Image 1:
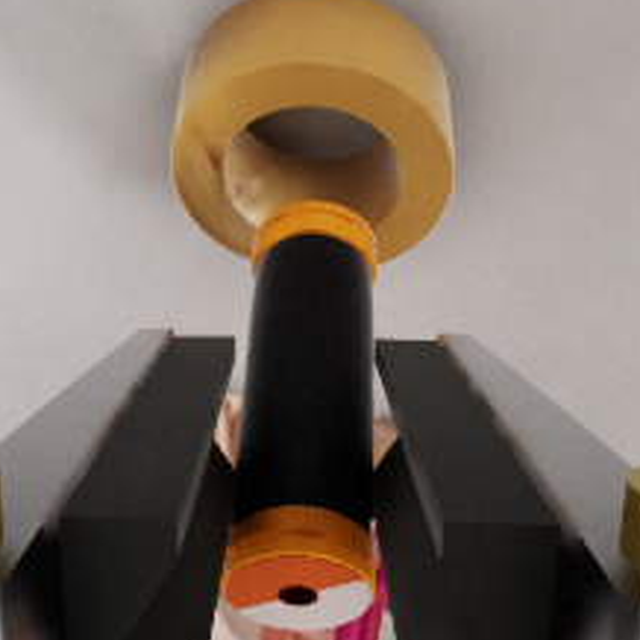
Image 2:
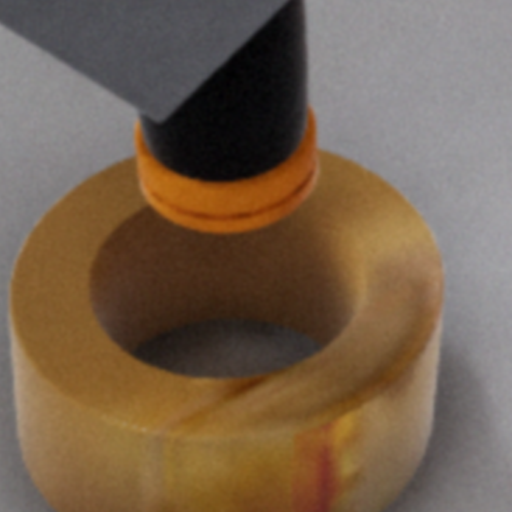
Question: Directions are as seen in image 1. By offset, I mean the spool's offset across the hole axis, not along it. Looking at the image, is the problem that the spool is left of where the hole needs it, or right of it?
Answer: It's right of it.
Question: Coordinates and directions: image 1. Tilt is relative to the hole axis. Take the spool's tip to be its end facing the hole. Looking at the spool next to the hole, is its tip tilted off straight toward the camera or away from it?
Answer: Its tip is tilted off away from the camera.
